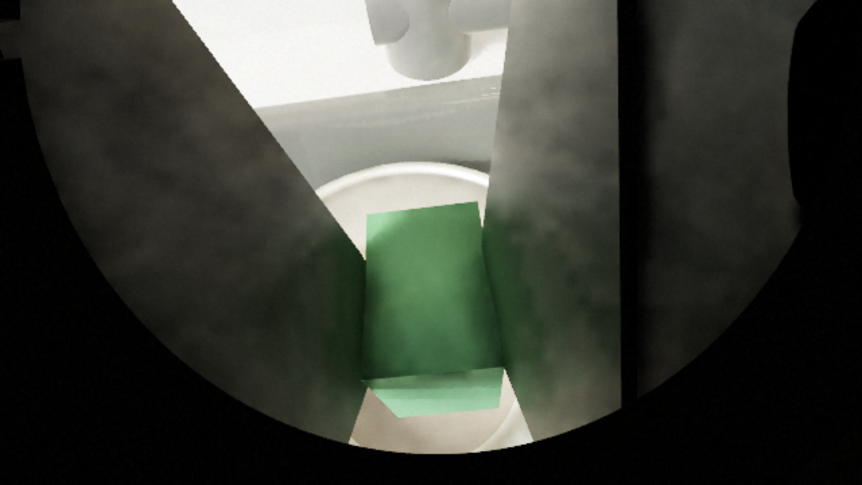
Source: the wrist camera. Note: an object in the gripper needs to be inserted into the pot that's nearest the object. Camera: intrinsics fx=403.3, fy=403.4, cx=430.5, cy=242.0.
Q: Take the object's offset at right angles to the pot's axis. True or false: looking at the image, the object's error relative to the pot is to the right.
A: True

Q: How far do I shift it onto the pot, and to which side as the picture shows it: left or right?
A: 12.0 mm to the left

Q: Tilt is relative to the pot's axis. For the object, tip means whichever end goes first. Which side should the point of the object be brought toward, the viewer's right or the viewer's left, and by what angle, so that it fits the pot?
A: The viewer's left, 2°

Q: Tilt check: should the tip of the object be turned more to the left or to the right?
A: left

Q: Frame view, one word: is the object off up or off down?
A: down

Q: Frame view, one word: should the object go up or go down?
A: up

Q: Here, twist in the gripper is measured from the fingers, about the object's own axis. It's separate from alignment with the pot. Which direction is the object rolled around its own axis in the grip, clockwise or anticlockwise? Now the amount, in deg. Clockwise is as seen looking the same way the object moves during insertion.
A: clockwise, 1°

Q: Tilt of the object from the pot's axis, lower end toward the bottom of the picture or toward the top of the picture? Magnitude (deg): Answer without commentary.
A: down, 7°

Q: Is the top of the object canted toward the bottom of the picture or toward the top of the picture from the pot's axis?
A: up
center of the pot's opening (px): (404, 320)
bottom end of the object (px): (442, 341)
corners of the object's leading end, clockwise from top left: (395, 285), (479, 276), (498, 408), (397, 417)
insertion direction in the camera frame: [0.08, 0.44, 0.89]
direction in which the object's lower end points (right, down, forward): [0.11, 0.54, 0.83]
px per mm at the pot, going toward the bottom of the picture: 3.2
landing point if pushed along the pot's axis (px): (443, 346)
